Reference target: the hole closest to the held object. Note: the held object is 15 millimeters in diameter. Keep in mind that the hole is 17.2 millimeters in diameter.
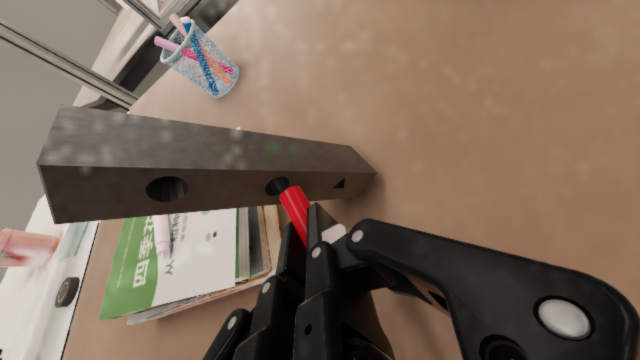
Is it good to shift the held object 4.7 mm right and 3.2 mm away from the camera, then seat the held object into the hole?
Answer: No. That move goes the wrong way. Tilt the held object's rear end 11.4° towards the camera, pivoting on its leading end. Move the held object 4.7 mm left and 3.2 mm away from the camera. Then guide it straight in.

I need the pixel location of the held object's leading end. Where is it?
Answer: [289, 192]

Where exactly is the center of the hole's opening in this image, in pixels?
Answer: [277, 186]

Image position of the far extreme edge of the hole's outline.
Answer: [281, 193]

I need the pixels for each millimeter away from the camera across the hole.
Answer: 1.0

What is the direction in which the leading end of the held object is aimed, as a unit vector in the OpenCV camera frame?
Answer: [-0.50, -0.77, 0.40]

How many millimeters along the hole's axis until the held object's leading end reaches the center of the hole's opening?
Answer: 11.7 mm

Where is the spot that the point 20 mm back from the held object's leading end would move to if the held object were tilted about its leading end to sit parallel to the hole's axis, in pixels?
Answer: [303, 216]

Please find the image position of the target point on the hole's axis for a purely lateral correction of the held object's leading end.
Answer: [284, 198]

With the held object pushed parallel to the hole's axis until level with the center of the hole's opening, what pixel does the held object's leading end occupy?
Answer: [282, 180]
